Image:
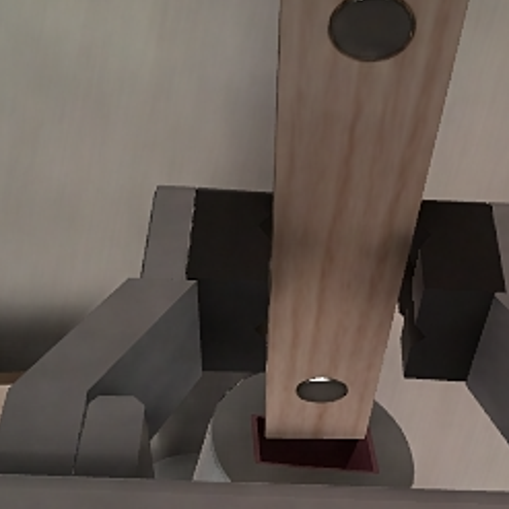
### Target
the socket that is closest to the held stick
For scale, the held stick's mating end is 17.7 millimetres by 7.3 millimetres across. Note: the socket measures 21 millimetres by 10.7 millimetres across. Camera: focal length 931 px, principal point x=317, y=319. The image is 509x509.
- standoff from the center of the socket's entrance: 5.9 mm
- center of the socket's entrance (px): x=314, y=444
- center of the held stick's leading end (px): x=314, y=420
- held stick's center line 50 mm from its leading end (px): x=335, y=247

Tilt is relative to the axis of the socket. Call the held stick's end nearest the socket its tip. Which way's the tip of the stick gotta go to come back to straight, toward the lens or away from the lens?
Toward

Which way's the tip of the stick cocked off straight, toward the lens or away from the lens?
Away
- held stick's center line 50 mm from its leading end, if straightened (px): x=408, y=188

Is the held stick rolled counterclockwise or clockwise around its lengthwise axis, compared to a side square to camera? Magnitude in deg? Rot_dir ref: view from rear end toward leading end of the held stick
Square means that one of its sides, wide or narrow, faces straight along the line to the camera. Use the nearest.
counterclockwise, 7 deg
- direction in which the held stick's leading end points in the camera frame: [-0.06, 0.55, 0.83]
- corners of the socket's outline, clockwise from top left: x=256, y=416, x=364, y=427, x=374, y=472, x=260, y=462
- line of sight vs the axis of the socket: 44 deg

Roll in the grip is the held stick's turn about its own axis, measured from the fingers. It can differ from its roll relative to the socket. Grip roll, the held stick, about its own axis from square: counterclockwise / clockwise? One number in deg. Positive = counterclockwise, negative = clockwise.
+1
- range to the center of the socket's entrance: 17.0 cm

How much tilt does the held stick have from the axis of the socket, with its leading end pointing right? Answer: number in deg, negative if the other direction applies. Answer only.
+7
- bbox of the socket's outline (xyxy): [256, 416, 374, 472]

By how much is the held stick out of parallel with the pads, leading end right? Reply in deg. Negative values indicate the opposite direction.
0
